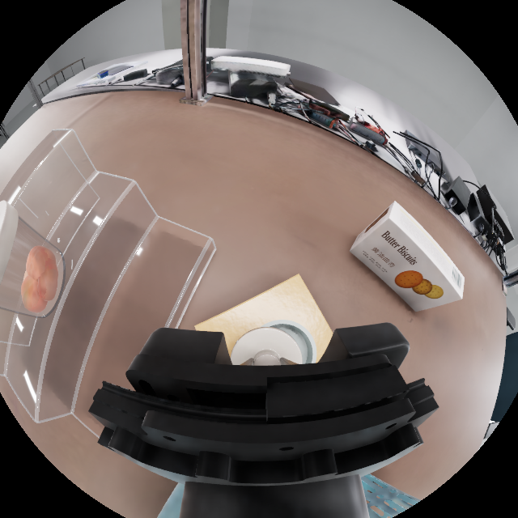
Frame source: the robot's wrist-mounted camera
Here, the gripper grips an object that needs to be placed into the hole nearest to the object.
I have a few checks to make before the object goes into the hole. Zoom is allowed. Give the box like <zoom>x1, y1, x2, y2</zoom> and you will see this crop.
<zoom>180, 240, 370, 430</zoom>
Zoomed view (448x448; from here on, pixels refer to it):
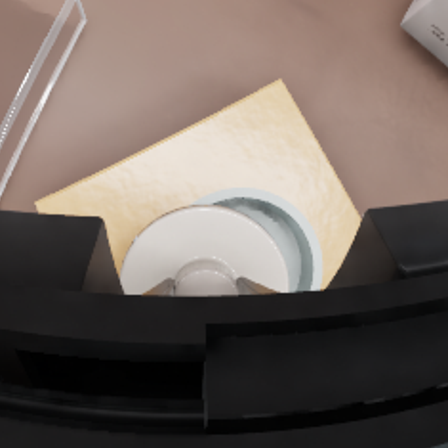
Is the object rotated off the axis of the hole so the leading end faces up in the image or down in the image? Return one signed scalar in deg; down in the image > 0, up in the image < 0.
-2
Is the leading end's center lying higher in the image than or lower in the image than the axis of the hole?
Lower
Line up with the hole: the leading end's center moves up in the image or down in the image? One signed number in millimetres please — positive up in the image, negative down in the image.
2
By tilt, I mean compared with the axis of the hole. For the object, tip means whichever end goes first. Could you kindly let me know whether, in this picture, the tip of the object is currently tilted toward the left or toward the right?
The tip is tilted toward the right.
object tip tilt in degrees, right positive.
7
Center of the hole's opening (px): (241, 272)
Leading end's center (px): (203, 286)
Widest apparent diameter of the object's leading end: 169 px
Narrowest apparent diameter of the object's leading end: 159 px
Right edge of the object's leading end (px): (287, 283)
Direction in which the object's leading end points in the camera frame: [0.01, 0.34, 0.94]
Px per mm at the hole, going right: 2.3
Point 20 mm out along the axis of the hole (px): (253, 276)
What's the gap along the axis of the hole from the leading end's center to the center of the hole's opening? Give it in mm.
Can't tell exactly when looking along the axis: probably 9 to 31 mm. A look from the side would help.
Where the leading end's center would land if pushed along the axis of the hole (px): (194, 278)
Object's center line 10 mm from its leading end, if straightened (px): (208, 290)
